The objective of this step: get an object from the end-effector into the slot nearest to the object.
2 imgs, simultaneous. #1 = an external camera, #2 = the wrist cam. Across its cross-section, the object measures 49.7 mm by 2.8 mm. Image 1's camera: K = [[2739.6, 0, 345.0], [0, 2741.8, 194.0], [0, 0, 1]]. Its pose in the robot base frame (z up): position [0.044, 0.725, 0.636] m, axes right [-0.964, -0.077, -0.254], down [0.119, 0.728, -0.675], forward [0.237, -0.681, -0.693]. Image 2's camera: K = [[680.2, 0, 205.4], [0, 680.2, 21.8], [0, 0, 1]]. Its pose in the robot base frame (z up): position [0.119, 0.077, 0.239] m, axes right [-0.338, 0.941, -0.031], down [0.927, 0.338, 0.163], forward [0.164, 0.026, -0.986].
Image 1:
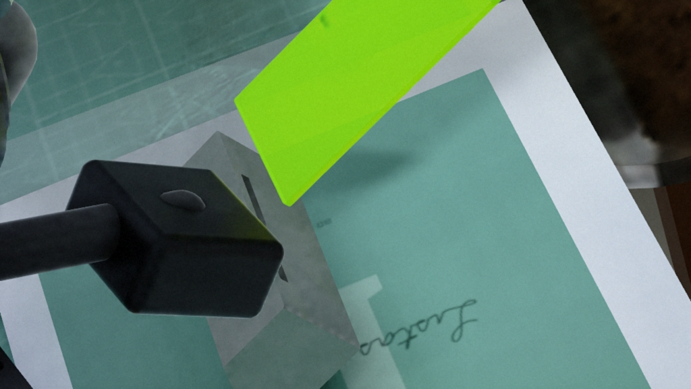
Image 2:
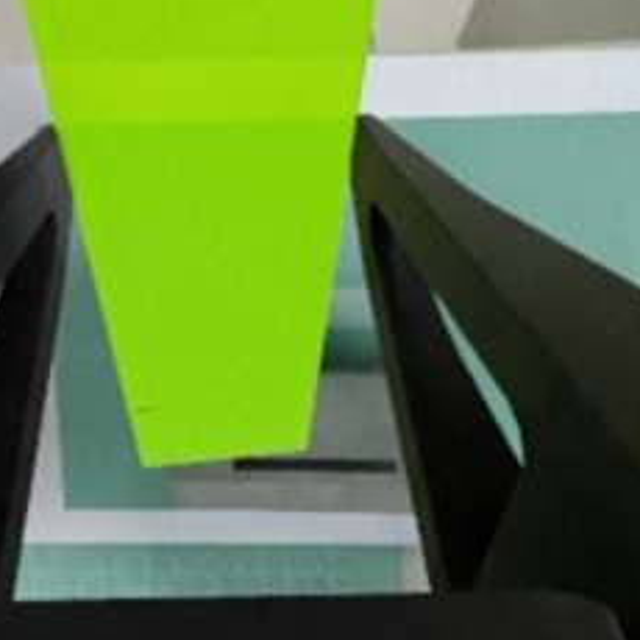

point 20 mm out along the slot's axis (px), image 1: [307, 183]
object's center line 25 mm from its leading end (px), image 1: [314, 99]
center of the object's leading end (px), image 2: [224, 454]
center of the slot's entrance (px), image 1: [264, 227]
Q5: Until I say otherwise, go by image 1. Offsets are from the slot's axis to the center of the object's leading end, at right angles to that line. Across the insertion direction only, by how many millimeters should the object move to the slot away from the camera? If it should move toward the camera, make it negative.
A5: -21.6 mm
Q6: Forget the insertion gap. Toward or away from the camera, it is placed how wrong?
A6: Too far away from the camera
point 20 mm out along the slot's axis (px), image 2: [318, 441]
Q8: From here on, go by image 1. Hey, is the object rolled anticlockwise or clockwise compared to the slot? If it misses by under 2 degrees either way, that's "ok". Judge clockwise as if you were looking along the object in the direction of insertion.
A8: anticlockwise
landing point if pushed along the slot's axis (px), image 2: [225, 463]
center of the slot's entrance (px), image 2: [313, 465]
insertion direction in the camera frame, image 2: [0.04, 0.76, 0.64]
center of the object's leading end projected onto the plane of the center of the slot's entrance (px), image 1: [242, 170]
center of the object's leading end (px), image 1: [260, 152]
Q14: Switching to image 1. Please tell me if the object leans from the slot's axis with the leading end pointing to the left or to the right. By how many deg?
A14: 1 degree left
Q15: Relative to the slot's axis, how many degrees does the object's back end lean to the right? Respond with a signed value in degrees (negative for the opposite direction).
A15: +1
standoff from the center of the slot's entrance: 8.5 mm
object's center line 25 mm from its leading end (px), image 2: [223, 420]
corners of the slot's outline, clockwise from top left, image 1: [240, 173], [248, 177], [288, 282], [280, 278]
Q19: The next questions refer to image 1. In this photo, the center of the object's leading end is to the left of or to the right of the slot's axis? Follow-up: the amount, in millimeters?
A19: 17.0 mm left
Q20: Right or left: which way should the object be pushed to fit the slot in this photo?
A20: It should be pushed to the right.
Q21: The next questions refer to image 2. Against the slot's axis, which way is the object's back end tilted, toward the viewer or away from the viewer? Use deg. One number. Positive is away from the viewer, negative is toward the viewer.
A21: +1
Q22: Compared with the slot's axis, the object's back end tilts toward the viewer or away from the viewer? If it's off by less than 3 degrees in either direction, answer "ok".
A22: ok
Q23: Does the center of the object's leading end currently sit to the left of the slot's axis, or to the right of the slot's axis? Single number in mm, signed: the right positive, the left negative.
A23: -27.3
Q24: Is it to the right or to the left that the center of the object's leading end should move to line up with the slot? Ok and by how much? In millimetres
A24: 27.3 mm right
